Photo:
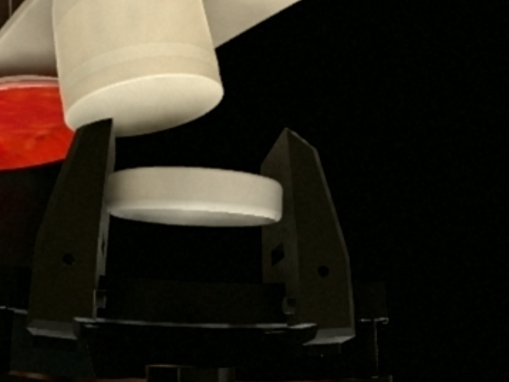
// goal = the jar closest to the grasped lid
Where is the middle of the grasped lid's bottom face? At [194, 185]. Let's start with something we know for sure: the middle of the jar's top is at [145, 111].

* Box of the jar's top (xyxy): [65, 75, 223, 137]
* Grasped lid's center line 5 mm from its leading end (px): [193, 204]
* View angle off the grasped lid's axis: 80°
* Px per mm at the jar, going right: 4.1
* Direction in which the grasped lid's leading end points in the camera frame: [0.04, -0.96, 0.27]

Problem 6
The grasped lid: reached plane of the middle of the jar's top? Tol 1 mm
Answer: No
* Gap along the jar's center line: 18.5 mm
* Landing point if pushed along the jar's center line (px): [179, 118]

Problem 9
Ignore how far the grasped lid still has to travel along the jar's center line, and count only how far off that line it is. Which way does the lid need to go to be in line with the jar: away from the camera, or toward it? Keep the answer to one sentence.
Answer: It needs to go toward the camera.

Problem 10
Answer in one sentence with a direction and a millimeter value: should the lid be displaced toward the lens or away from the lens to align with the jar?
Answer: It should be displaced 11.3 mm toward the lens.

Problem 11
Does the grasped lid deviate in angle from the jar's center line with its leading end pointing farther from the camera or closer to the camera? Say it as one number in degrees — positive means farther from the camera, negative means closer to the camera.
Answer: 0

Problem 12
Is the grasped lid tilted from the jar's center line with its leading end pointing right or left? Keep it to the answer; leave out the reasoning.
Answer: Right
